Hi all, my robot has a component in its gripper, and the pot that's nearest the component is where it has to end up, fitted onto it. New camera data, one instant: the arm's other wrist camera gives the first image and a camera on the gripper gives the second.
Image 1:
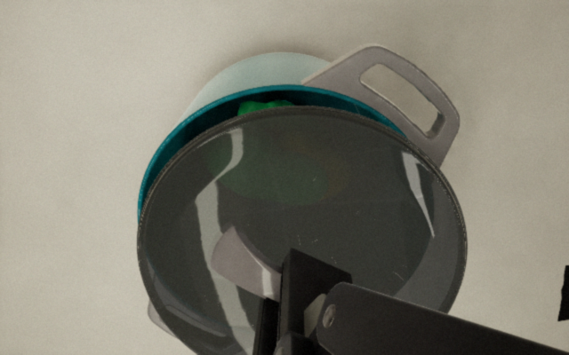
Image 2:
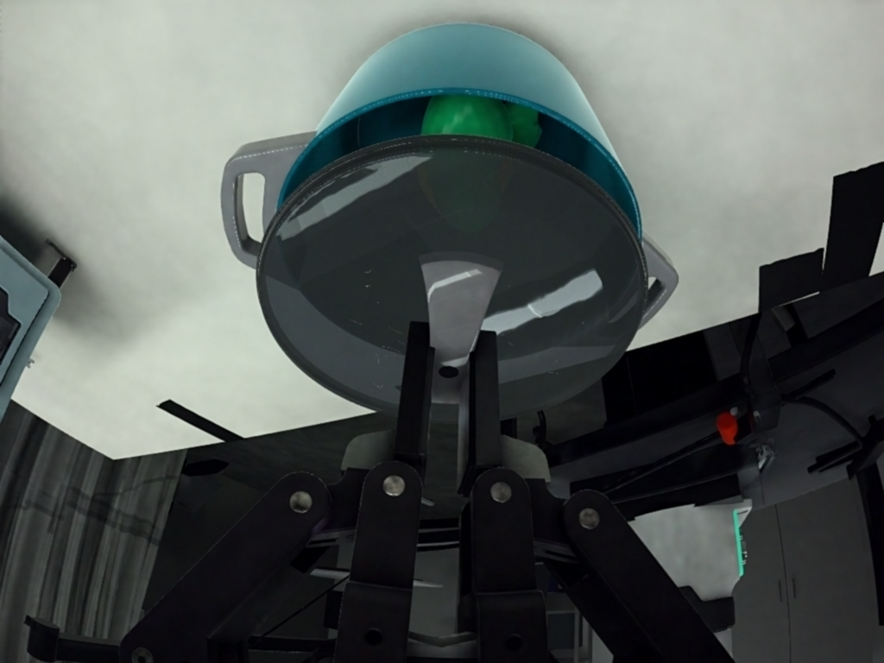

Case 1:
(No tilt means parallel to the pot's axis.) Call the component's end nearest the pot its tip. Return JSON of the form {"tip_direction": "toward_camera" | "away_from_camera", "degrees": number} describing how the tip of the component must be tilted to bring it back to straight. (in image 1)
{"tip_direction": "toward_camera", "degrees": 3}
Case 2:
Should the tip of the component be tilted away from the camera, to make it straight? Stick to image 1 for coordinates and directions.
No
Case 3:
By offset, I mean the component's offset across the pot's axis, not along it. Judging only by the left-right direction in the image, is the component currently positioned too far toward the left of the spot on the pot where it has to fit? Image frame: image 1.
No
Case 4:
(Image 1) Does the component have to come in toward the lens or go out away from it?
in
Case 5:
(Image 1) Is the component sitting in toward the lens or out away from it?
out
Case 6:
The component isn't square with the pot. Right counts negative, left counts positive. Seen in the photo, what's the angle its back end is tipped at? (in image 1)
3°
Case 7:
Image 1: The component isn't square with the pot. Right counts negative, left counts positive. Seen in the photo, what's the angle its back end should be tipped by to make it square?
-3°
